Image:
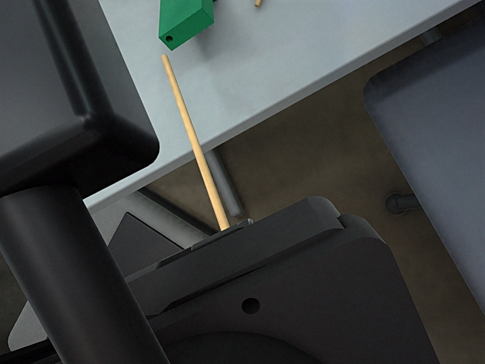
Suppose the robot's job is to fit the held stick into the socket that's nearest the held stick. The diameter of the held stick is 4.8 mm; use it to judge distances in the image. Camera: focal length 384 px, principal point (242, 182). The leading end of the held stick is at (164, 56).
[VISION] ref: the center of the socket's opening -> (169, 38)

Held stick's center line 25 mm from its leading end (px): (172, 79)
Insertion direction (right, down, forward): [-0.09, -0.82, 0.56]
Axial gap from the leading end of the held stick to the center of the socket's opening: 32.3 mm
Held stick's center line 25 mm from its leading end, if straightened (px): (163, 80)

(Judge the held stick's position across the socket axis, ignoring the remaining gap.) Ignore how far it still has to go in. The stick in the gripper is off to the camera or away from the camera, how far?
To the camera, 7.8 mm.

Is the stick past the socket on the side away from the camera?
No

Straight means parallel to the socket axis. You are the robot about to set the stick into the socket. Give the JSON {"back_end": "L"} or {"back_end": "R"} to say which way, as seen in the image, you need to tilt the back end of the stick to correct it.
{"back_end": "L"}

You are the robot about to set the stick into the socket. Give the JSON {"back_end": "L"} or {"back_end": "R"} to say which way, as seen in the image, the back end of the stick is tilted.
{"back_end": "R"}
